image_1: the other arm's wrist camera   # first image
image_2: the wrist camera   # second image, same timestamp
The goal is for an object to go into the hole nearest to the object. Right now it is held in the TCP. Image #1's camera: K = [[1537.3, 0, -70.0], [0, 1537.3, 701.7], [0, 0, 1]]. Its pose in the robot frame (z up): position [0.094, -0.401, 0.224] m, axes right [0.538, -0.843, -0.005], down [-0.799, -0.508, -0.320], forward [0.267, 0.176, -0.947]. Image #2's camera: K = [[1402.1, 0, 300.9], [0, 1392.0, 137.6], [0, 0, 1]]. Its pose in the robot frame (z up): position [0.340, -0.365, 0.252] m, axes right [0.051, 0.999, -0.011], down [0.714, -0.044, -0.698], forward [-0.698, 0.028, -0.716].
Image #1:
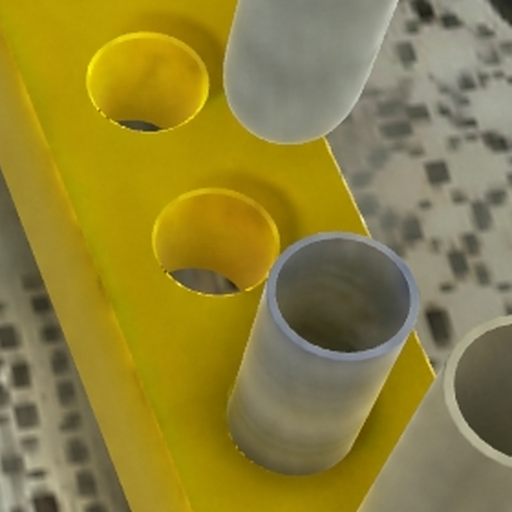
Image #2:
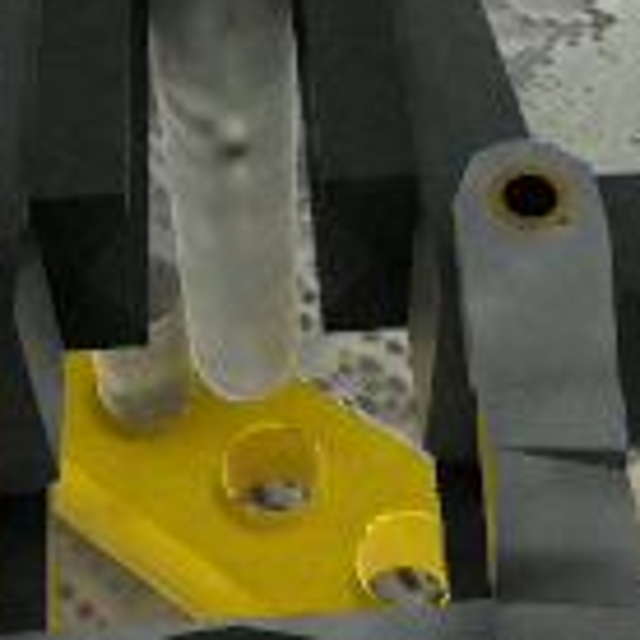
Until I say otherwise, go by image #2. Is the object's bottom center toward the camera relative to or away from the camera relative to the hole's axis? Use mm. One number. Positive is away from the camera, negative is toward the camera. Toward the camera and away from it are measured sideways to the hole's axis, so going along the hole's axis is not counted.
0

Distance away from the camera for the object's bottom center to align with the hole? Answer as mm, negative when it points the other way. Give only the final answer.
0

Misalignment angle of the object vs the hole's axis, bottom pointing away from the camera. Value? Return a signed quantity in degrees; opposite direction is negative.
1

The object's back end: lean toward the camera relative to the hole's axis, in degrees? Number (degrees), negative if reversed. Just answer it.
1
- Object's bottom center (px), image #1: (283, 105)
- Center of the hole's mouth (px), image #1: (215, 241)
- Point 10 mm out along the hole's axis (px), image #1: (229, 193)
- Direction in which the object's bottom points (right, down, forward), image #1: [0.00, 0.33, 0.94]
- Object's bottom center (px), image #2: (246, 368)
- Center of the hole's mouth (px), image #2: (272, 466)
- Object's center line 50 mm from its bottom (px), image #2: (230, 139)
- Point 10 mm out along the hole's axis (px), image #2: (271, 433)
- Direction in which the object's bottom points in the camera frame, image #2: [0.01, 0.69, 0.73]
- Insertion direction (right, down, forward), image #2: [0.01, 0.70, 0.72]
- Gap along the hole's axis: 28 mm
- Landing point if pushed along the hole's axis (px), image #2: (253, 468)
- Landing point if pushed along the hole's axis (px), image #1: (237, 252)

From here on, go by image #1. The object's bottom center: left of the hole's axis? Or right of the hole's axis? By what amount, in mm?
Right, 3 mm
